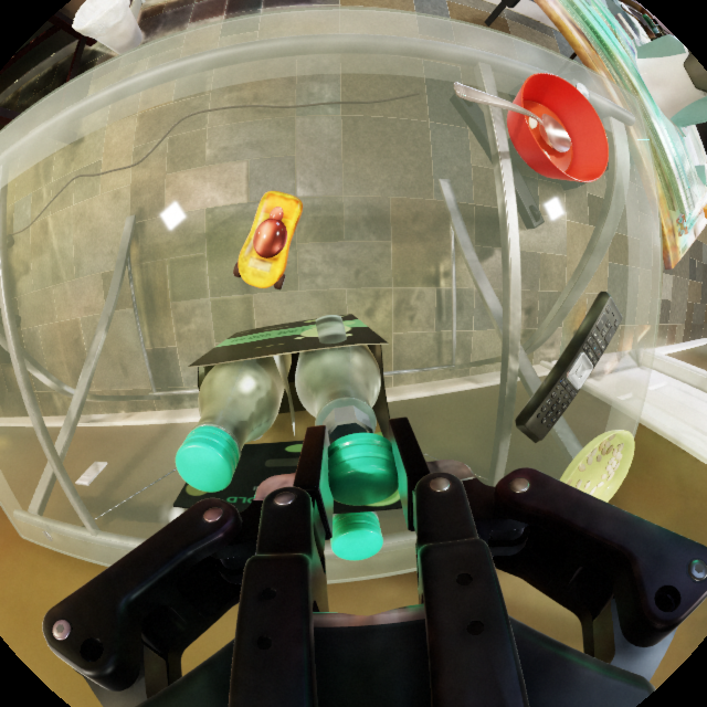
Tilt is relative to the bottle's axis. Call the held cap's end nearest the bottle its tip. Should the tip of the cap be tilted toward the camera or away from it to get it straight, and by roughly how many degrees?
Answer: Away from the camera, 18.8°
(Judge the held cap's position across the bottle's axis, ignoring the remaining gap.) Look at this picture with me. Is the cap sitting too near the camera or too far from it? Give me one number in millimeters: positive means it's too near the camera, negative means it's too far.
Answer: -2.3 mm
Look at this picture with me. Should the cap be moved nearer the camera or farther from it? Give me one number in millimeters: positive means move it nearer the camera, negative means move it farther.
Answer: +2.3 mm
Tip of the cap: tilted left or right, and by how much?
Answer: Right by 3.9°
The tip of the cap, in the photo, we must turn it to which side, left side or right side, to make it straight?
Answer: left
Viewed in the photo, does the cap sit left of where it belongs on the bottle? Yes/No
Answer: No
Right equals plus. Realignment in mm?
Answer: -2.7 mm
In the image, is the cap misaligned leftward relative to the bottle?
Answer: No
